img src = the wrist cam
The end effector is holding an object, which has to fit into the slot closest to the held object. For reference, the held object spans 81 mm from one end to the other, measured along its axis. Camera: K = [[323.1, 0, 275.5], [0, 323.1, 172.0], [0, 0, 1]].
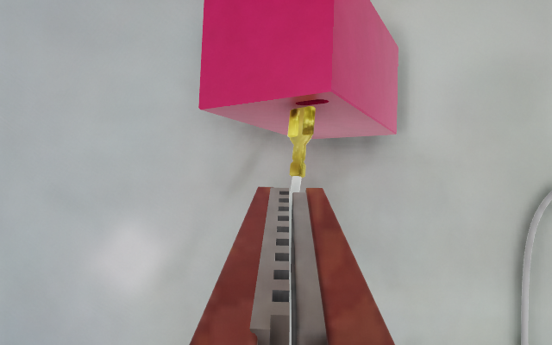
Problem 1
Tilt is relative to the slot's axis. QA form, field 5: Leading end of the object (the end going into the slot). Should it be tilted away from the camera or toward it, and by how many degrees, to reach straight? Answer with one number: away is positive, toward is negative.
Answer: -11.3°

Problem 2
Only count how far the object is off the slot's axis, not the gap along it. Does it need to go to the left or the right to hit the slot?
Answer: right

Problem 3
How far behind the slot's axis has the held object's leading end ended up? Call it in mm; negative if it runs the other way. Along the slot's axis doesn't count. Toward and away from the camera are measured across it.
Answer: 3.3

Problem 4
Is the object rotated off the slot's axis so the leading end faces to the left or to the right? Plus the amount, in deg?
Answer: right, 0.3°
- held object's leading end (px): (302, 107)
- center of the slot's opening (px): (311, 102)
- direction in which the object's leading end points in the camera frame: [0.06, -0.97, 0.24]
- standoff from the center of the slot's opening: 0.4 mm
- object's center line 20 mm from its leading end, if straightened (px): (299, 184)
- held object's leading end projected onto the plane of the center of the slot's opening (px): (302, 105)
